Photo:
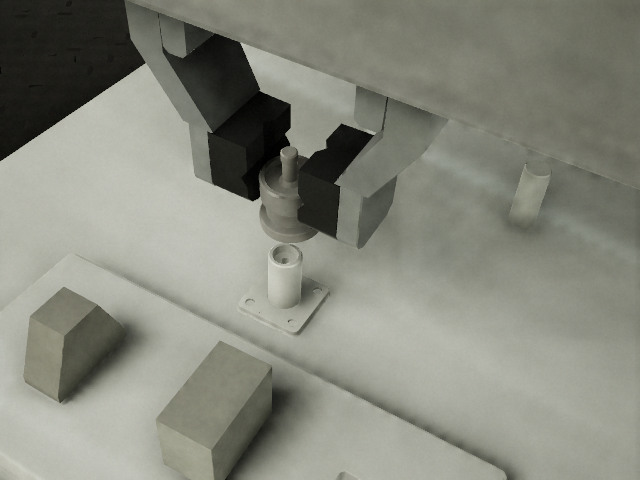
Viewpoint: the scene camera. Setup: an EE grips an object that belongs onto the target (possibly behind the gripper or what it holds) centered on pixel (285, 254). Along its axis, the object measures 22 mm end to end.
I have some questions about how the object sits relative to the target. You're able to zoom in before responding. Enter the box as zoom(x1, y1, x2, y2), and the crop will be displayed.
zoom(160, 110, 360, 310)
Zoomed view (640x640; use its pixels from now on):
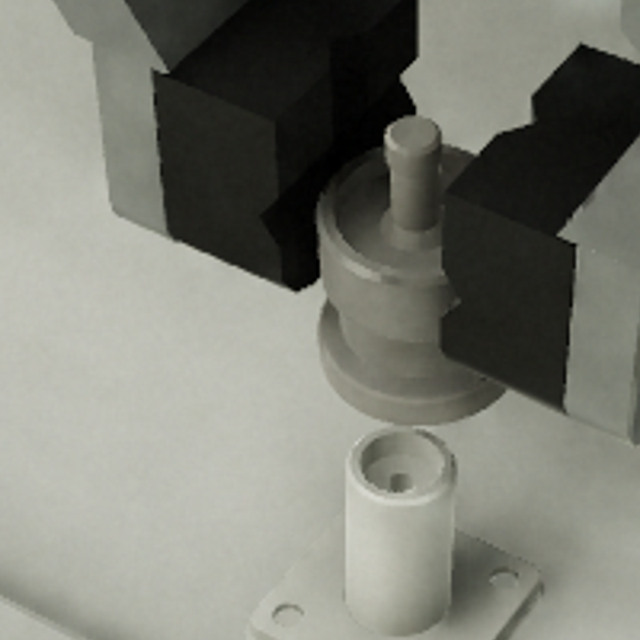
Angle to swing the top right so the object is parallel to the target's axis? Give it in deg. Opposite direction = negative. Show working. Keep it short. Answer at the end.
Bottom at (422, 351)
20 mm back along its center line: (414, 153)
If it were straight, that would be at (430, 131)
The difference has a component of 15.0 px left
At about 15.12 px/mm, that's 15.0 / 15.12 = 1.0 mm
Its top leans asin(1.0 / 20) = 3° that way, so its bottom points right
=> 3
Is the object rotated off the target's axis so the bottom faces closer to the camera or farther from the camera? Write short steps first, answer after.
If it were straight, the object would be seen about 47° from end-on
It's seen about 41° from end-on
Its top leans 47 - 41 = 6° closer to the camera, so its bottom points farther from the camera
=> farther
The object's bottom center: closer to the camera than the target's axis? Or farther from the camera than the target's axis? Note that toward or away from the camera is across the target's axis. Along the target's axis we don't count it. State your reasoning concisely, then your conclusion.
Bottom at (422, 351), target at (401, 462)
Gap along the axis ≈ 9.6 mm
Pushed straight on, it lands at (418, 444)
Its miss has a component of 18.5 px farther from the camera
Scale that way ≈ 9.5 px/mm
Offset = 18.5 / 9.5 = 1.9 mm
=> farther
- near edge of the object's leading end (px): (420, 431)
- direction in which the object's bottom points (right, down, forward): [0.00, 0.63, 0.78]
